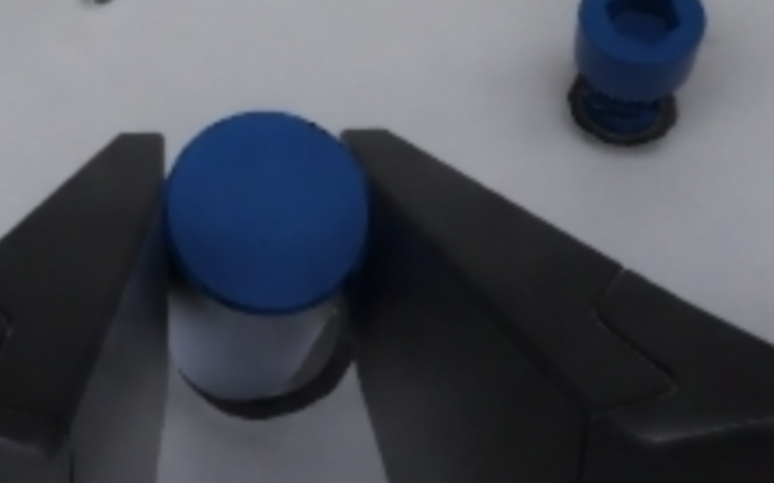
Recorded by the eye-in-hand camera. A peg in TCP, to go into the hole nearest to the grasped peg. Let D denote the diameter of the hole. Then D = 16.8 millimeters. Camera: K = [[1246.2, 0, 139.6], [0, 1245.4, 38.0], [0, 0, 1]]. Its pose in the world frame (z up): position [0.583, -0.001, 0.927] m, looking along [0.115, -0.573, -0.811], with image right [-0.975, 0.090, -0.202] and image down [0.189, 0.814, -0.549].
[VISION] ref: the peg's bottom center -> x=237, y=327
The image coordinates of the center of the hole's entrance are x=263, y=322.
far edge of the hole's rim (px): x=239, y=257
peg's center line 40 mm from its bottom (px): x=259, y=239
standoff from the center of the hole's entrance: 3 mm
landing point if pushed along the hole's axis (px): x=240, y=336
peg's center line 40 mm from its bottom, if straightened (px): x=171, y=157
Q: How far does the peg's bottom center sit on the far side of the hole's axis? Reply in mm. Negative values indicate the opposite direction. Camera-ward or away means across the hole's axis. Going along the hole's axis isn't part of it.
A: -1
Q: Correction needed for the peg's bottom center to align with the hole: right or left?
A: right
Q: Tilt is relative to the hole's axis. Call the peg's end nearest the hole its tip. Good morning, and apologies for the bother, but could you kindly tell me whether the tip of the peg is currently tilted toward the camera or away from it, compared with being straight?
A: Away
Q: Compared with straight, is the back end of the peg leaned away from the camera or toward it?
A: Toward the camera
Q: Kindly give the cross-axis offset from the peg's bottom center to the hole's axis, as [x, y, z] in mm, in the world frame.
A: [-2.8, -1.1, 0.0]
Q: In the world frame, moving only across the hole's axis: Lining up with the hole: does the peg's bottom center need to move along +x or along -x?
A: -x
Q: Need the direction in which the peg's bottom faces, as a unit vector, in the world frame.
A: [0.15, -0.20, -0.97]
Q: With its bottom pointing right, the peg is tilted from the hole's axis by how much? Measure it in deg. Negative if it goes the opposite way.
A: -7
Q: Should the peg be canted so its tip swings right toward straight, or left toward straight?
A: Right
